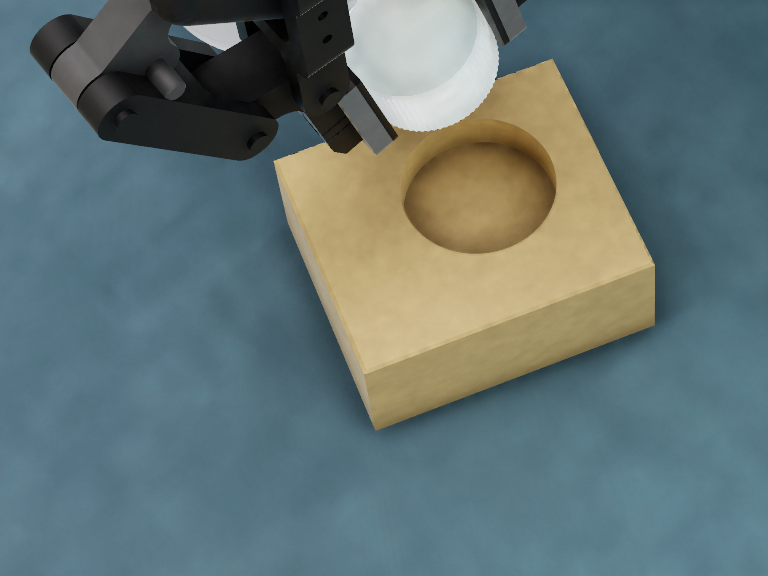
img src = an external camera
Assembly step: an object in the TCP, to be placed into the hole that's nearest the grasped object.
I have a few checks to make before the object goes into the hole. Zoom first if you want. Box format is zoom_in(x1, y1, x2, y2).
zoom_in(270, 10, 670, 410)
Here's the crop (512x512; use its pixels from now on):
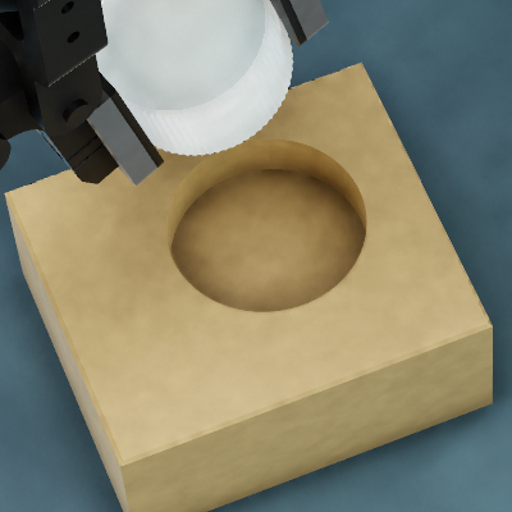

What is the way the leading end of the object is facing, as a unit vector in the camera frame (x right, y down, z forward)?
[0.27, 0.35, 0.90]

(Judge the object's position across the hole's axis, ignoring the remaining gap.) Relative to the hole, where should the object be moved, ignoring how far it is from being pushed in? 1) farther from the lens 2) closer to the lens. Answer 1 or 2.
2

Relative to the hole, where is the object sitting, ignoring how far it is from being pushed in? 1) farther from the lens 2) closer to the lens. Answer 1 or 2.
1

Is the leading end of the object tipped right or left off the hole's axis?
right

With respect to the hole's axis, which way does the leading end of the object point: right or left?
right

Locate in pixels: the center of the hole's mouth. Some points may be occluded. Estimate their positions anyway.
(266, 224)

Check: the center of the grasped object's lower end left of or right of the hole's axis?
left

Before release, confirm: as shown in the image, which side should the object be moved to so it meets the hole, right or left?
Right

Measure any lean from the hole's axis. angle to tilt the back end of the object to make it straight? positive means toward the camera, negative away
-6°

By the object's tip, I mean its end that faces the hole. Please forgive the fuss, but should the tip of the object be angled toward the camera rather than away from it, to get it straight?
Yes

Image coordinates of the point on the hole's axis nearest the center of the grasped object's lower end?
(256, 133)

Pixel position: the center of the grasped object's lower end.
(204, 72)

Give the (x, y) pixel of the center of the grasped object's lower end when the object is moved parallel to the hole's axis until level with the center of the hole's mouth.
(215, 164)

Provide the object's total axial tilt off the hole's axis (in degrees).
13°

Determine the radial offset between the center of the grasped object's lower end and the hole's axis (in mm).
16.2 mm
